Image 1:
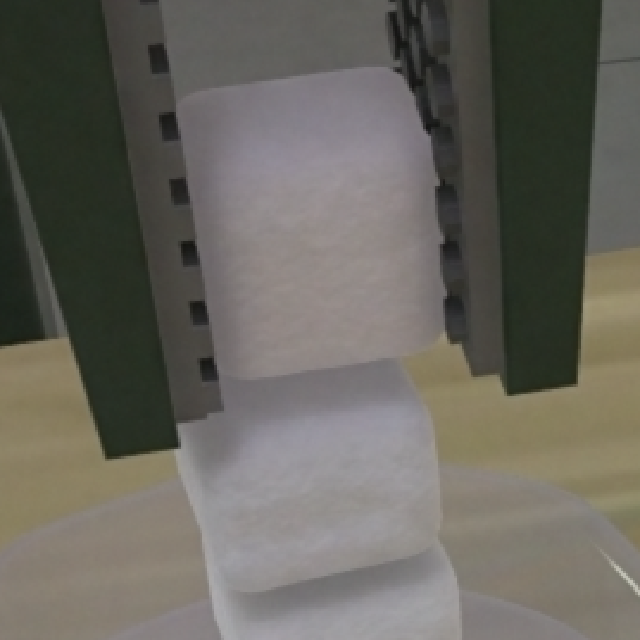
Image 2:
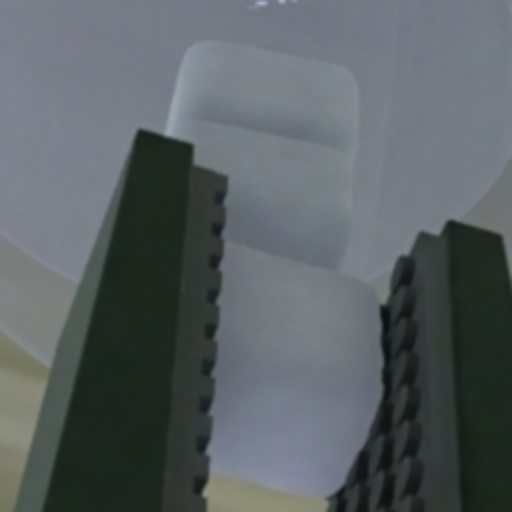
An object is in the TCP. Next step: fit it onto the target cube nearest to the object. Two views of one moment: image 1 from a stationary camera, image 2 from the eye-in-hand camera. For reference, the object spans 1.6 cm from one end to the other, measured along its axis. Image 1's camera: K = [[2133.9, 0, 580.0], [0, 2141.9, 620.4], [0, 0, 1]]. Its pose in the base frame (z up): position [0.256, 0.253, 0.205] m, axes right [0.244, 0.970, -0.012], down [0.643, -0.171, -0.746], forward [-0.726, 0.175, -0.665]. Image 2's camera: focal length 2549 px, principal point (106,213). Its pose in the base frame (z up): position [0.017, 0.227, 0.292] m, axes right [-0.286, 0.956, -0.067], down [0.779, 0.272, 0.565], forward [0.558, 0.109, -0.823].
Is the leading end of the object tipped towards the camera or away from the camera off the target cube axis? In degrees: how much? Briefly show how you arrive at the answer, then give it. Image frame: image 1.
If it were straight, the object would be seen about 56° from end-on
It's seen about 56° from end-on
Its back end leans 56 - 56 = 0°
Final answer: 0 deg
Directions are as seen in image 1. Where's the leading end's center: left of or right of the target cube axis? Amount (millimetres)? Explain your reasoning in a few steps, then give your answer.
Leading end at (321,329), target cube at (292,372)
Gap along the axis ≈ 2.7 mm
Pushed straight on, it lands at (325,362)
Its miss has a component of 33.1 px right
Scale that way ≈ 14.82 px/mm
Offset = 33.1 / 14.82 = 2.2 mm
Final answer: 2.2 mm right
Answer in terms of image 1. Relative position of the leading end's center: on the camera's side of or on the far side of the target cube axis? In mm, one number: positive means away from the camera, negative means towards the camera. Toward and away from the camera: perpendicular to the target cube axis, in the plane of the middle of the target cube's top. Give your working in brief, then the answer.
Image 1: leading end at (321,329), target cube at (292,372)
Image 2: leading end at (270,306), target cube at (241,285)
Let g be the gap along the axis, d the offset away from image 1's camera, and s the offset to the right in image 1
s ≈ 2.2 mm
In image 1 it looks 2.7 mm out along the axis: 0.82 g + 0.57 d - 0.01 s = 2.7
In image 2 it looks 1.6 mm out along the axis: 0.59 g - 0.75 d + 0.3 s = 1.6
Solving: g = 2.7 mm, d = 0.9 mm
Final answer: 0.9
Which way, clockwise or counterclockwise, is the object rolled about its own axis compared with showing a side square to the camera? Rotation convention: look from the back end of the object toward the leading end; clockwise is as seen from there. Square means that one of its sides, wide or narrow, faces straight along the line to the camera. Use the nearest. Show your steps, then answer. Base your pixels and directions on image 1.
Across its leading end, its midline runs from (205,347) to (434,311)
Square to the camera, that would run from (204,341) to (436,317)
So it's rolled about 6° counterclockwise
Final answer: Counterclockwise
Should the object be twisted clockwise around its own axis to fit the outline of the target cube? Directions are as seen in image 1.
No
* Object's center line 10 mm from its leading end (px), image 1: (306,199)
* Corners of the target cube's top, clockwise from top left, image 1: (161,335), (369,293), (430,411), (207,460)
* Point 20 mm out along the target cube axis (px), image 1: (259,103)
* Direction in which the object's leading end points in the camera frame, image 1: [0.01, 0.74, 0.67]
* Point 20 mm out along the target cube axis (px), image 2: (235,439)
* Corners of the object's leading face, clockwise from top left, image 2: (201,222), (385,274), (335,386), (157,336)
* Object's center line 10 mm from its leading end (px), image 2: (267,382)
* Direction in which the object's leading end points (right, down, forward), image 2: [0.07, -0.57, 0.82]
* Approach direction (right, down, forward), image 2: [0.07, -0.56, 0.82]
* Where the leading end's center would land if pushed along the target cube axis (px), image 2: (270,287)
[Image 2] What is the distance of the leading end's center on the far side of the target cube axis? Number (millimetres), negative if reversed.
0.1
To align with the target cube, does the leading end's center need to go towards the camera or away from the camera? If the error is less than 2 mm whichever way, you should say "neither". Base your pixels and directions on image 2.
neither
